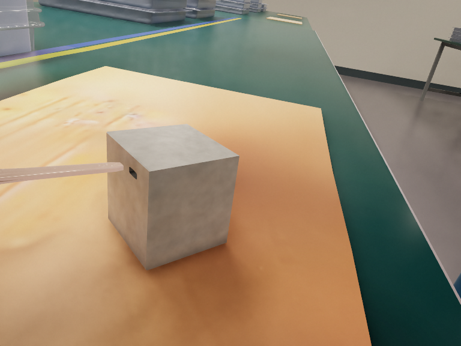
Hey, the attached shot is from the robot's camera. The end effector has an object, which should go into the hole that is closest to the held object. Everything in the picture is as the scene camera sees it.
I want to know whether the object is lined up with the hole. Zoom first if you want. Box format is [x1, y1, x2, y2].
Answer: [20, 100, 150, 230]
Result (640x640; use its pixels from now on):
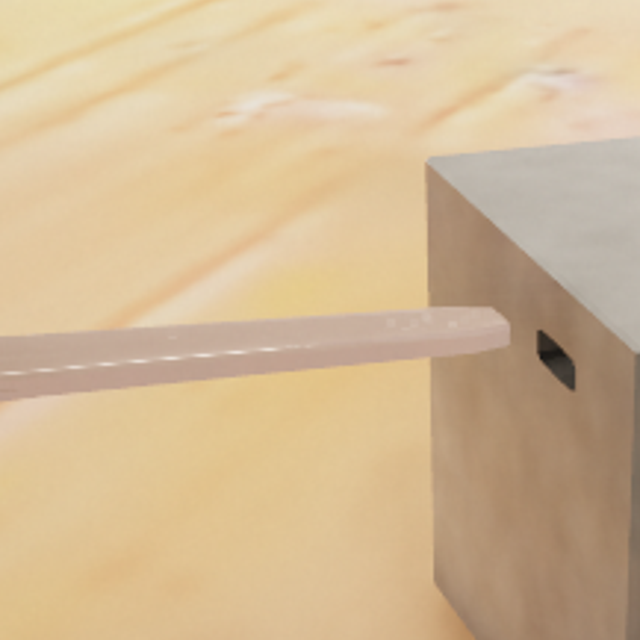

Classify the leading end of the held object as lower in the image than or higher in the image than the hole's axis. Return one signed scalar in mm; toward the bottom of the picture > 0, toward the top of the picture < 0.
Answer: -3.1

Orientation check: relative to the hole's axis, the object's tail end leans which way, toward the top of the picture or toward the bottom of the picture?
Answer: up

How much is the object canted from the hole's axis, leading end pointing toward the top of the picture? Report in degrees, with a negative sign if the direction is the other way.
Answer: -4

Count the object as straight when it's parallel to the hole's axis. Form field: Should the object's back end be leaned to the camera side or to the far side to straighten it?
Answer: The back end should be leaned 5° to the far side.

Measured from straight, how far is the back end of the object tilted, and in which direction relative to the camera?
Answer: 5°, toward the camera

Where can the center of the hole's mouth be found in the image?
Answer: (556, 360)

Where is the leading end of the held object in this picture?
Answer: (498, 326)

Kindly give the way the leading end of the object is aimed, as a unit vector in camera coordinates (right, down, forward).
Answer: [0.75, -0.09, 0.65]

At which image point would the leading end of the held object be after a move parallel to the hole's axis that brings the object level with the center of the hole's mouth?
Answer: (547, 318)
